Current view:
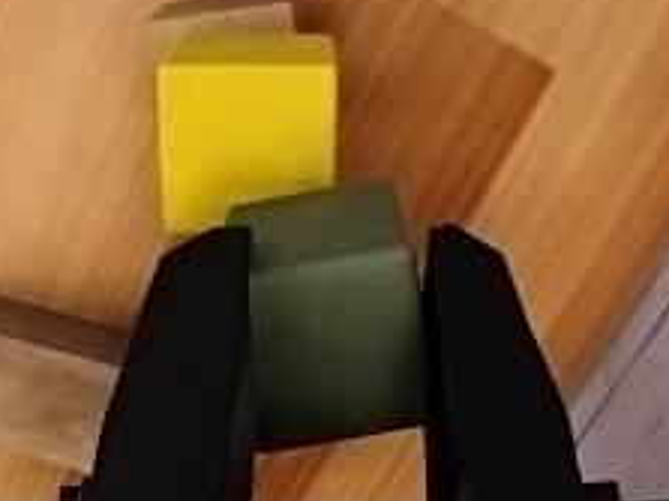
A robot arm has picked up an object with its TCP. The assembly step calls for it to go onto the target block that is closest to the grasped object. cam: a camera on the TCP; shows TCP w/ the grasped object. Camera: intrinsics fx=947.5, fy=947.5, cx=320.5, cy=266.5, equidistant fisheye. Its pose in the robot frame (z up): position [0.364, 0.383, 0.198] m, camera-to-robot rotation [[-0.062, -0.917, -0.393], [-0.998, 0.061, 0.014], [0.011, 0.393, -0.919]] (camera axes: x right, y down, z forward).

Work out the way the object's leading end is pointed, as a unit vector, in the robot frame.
[0.04, 0.00, -1.00]
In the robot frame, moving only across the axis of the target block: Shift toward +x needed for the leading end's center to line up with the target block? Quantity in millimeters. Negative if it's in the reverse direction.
19.0
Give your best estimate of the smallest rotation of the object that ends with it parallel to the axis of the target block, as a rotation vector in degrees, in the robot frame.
[0, 2, 0]
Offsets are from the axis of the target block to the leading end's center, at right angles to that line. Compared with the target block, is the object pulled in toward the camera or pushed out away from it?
Pushed out
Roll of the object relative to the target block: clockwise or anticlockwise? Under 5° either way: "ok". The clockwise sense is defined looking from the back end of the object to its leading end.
Anticlockwise
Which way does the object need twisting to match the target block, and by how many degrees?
Clockwise, 11°
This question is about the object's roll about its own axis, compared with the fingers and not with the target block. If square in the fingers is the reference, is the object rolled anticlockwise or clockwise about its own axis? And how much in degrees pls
Anticlockwise, 10°
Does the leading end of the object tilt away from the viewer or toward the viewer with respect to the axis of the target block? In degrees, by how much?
Toward, 2°
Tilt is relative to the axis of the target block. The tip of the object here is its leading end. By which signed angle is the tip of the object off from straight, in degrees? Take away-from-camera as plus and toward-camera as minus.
-2°
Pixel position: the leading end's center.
[326, 270]
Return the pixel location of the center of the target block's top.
[247, 153]
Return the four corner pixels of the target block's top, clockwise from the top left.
[154, 65], [338, 63], [336, 238], [163, 237]
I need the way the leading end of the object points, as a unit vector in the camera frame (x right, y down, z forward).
[-0.01, -0.43, 0.90]
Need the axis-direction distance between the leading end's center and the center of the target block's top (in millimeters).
3.6 mm
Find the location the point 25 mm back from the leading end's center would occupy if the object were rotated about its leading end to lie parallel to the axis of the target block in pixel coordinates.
[329, 344]
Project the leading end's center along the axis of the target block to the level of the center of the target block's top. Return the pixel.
[326, 261]
